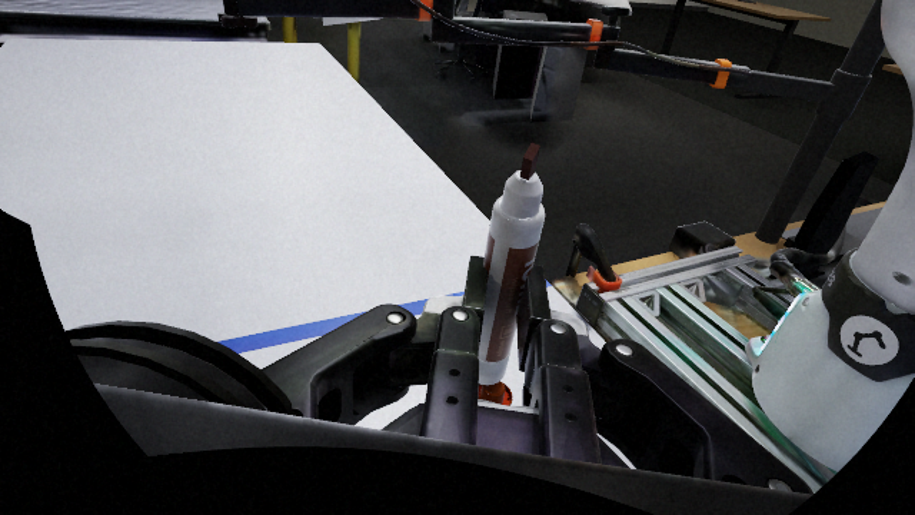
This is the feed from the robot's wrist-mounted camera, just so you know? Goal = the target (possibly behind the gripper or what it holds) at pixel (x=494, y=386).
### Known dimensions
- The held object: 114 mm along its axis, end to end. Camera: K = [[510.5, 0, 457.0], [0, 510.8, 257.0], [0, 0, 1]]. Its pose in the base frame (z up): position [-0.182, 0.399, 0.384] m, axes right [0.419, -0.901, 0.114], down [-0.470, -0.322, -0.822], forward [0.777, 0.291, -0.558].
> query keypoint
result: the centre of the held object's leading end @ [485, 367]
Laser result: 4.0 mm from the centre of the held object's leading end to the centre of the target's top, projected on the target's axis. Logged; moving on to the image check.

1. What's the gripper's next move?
Tilt the held object's top 10 degrees away from the camera, pivoting on its lower end. Shift the held object 5.4 mm right and 5.7 mm toward the camera. Then push it straight on.

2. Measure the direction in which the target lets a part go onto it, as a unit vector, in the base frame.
[0.00, 0.00, -1.00]

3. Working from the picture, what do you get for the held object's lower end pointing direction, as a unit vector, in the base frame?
[0.16, 0.04, -0.99]

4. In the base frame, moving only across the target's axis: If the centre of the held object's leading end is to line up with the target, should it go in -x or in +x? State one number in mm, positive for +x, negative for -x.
-4.4

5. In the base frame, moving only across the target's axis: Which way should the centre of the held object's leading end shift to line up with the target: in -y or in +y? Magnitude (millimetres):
-y, 6.5 mm

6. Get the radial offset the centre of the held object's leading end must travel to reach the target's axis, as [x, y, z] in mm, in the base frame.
[-4.4, -6.5, 0.0]
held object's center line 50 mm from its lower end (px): [501, 293]
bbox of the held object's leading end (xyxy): [465, 351, 505, 385]
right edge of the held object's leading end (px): [505, 372]
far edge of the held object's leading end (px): [489, 351]
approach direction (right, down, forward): [-0.11, 0.82, 0.56]
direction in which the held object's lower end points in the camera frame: [-0.08, 0.72, 0.69]
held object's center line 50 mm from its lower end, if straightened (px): [503, 278]
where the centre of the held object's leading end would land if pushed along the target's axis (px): [484, 373]
